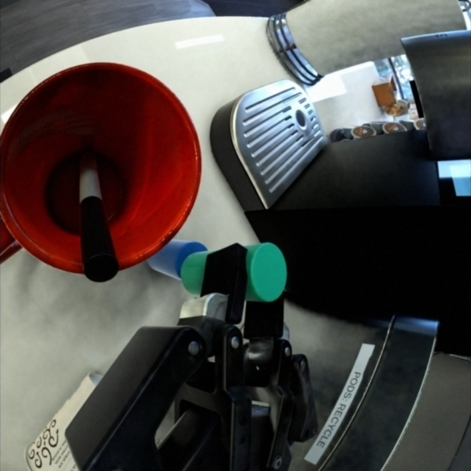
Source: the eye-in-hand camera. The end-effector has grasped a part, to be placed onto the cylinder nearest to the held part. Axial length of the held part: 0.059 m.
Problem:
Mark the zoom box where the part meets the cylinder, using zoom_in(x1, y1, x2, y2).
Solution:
zoom_in(150, 190, 320, 360)
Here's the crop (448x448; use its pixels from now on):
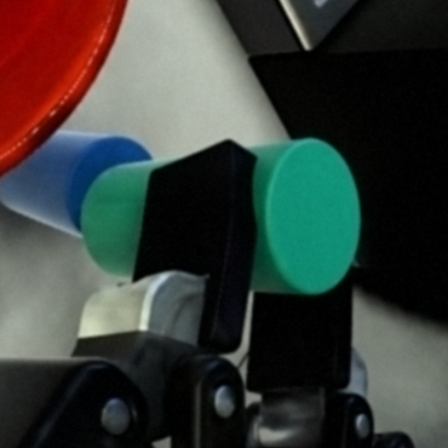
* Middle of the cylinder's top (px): (116, 191)
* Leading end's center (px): (128, 222)
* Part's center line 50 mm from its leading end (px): (282, 218)
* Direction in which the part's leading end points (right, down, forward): [-0.71, 0.13, 0.69]
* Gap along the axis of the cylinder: 9.5 mm
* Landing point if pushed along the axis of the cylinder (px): (109, 216)
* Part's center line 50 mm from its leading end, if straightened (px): (271, 262)
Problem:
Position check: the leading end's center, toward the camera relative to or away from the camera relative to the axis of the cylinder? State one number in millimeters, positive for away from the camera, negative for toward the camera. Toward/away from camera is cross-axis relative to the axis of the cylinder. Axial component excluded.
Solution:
-0.1
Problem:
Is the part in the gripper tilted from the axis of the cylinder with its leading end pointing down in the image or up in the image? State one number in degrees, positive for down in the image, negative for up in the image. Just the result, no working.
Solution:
10
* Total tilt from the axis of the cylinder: 10 deg
